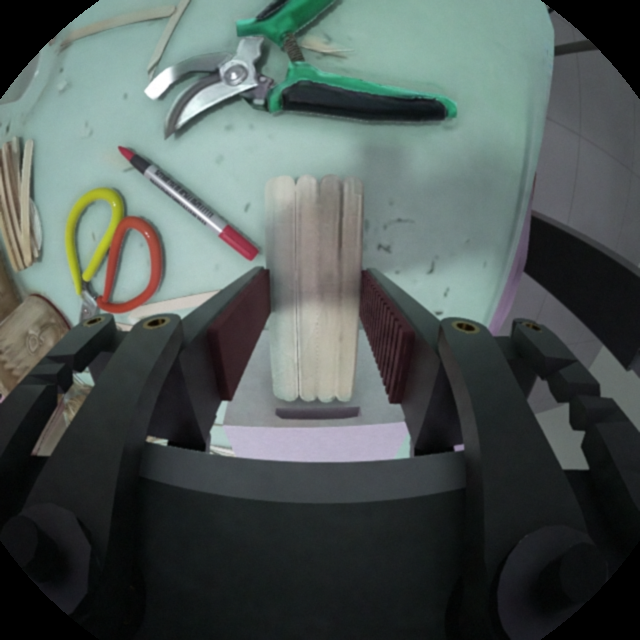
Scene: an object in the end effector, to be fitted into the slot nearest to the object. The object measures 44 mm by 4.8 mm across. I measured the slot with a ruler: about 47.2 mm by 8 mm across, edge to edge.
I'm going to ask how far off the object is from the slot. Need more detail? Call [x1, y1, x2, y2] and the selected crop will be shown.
[90, 80, 460, 450]
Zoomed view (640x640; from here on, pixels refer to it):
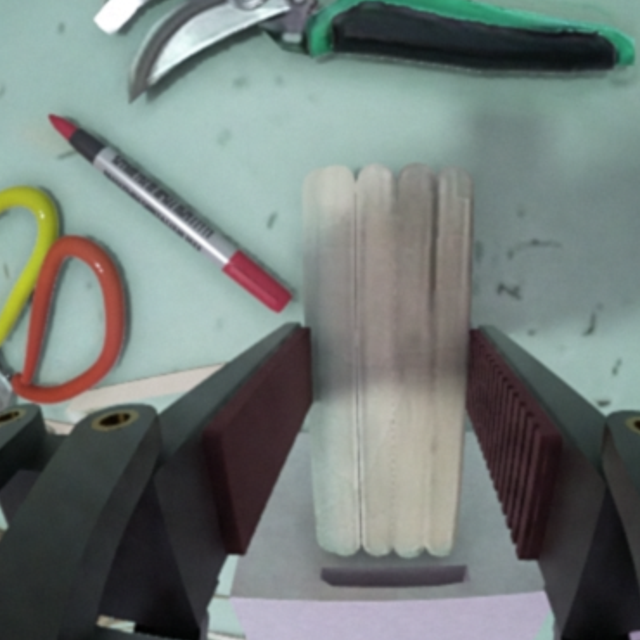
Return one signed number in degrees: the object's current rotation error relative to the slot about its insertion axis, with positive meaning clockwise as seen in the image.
3.4
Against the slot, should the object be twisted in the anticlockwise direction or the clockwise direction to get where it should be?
anticlockwise
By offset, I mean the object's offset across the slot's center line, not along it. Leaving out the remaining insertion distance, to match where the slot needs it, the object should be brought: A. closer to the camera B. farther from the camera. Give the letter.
A
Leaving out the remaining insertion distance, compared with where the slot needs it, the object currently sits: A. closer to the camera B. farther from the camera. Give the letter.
B
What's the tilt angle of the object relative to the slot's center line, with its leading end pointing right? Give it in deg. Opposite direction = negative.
1.6
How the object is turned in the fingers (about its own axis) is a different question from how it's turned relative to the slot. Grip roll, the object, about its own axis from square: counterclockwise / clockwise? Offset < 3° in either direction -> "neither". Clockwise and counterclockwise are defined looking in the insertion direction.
neither
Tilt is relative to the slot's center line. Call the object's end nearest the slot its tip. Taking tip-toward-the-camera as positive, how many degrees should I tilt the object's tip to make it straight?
-15.6 degrees
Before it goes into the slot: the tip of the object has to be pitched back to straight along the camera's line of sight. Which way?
Away from the lens
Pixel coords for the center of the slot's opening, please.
[395, 577]
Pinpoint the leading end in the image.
[387, 553]
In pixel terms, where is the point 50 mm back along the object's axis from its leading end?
[387, 403]
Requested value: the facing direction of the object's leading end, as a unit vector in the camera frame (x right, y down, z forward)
[-0.01, 0.95, 0.32]
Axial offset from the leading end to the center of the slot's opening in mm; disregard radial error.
3.2 mm
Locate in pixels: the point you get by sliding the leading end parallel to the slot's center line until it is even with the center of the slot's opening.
[386, 559]
